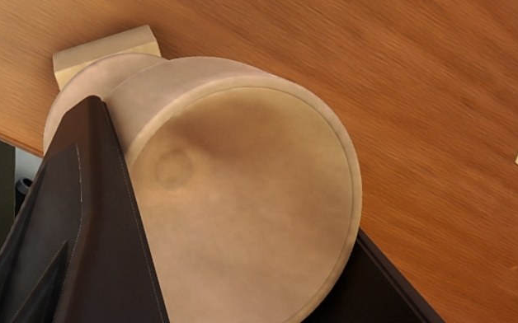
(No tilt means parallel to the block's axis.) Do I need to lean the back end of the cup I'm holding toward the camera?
No.
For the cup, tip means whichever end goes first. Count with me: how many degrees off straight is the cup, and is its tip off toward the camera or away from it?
10 degrees, away from the camera.
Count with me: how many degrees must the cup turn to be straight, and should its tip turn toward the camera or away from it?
10 degrees, toward the camera.
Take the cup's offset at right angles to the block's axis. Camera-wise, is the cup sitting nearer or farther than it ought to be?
nearer
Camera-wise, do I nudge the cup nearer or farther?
farther
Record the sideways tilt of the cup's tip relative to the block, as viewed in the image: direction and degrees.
Left, 14°
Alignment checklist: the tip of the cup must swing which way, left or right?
right
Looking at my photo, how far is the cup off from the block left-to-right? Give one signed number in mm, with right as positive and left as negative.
-1 mm
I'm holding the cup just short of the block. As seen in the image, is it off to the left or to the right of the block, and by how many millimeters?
To the left, 1 mm
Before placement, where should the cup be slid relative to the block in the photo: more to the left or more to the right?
It should be slid more to the right.
